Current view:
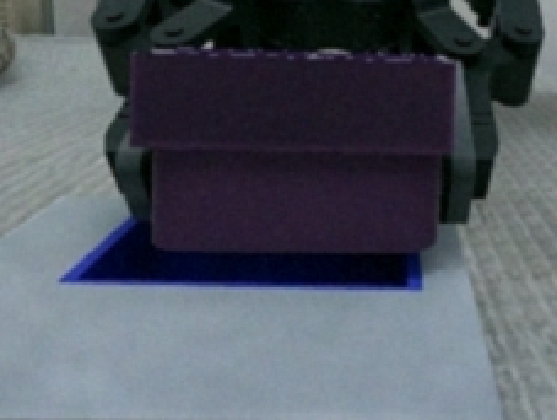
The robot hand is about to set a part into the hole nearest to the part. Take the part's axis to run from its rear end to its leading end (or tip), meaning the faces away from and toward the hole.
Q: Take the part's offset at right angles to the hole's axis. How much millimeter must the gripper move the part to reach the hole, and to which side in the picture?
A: 8.3 mm to the left
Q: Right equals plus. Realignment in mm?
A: -8.3 mm
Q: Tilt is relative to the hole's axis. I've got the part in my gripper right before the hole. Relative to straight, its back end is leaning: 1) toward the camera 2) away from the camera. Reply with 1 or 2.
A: 2
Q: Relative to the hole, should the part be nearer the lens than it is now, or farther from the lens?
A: Farther
